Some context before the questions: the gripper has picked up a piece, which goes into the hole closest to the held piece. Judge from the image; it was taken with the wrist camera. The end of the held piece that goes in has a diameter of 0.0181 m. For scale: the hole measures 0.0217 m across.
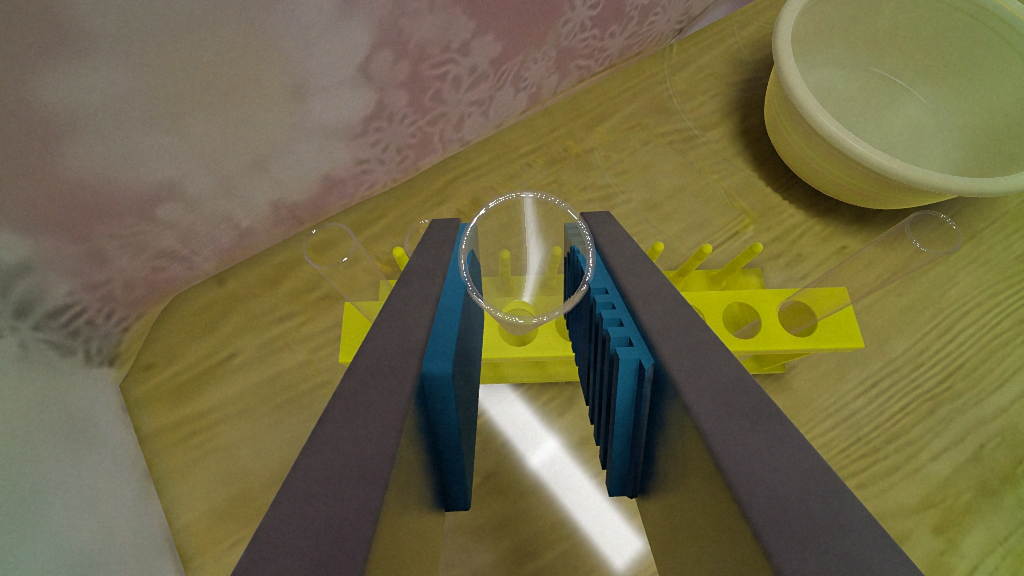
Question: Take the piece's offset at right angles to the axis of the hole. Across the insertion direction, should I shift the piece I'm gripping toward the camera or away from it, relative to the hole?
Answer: I should shift it toward the camera.
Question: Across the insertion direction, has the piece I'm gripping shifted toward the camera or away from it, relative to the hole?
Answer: It has shifted away from the camera.
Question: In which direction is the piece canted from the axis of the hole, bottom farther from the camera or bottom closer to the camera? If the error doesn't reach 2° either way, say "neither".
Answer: Farther
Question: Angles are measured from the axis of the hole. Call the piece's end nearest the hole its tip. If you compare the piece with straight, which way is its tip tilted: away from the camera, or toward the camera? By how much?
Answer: Away from the camera, 13.8 degrees
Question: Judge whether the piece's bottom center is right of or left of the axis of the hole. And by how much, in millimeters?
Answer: 0.6 mm left
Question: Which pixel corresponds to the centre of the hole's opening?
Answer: (518, 327)
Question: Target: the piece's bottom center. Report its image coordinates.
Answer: (518, 318)
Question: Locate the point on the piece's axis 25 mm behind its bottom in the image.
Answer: (518, 316)
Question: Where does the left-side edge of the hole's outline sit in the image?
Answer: (498, 325)
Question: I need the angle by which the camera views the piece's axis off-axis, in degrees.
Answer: 2.7
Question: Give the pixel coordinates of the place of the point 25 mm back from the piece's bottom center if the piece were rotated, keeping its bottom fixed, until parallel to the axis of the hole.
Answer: (519, 303)
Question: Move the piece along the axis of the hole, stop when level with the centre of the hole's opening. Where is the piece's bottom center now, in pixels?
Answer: (517, 323)
